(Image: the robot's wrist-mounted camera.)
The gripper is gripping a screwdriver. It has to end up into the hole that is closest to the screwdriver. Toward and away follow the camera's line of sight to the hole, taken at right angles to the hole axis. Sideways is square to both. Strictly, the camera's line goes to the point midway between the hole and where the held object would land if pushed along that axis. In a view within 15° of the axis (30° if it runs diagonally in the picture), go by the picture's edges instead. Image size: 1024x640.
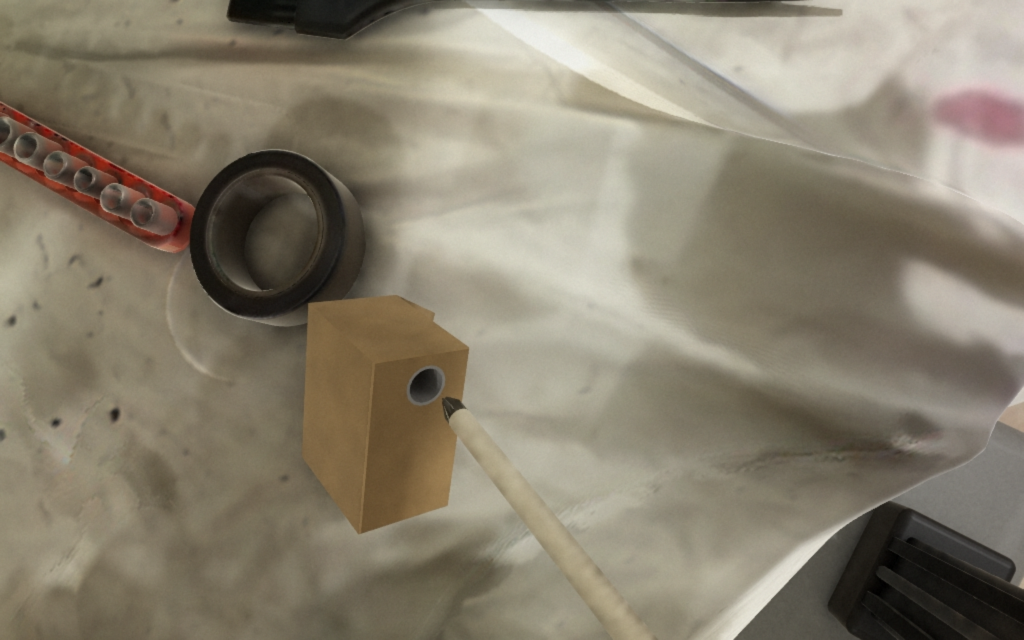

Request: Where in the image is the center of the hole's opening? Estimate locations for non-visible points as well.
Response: (426, 385)
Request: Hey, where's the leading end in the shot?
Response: (444, 399)
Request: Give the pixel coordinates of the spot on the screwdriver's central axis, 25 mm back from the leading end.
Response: (505, 476)
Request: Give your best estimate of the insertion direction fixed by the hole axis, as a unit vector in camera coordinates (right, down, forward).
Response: [-0.60, -0.37, 0.71]
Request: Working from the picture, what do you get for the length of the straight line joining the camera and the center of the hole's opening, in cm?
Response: 15.1 cm
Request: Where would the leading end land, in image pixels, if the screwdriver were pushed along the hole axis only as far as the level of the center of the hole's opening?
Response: (412, 372)
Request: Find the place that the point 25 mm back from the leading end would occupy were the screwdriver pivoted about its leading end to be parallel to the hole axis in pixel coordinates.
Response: (518, 463)
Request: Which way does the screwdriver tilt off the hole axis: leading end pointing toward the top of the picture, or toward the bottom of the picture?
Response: Up
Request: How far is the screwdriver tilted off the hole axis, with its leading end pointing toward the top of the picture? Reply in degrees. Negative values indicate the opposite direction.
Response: 7
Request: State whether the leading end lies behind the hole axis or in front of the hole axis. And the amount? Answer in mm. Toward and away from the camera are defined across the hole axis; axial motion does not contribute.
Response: 6 mm in front
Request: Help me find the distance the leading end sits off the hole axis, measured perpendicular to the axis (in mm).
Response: 6
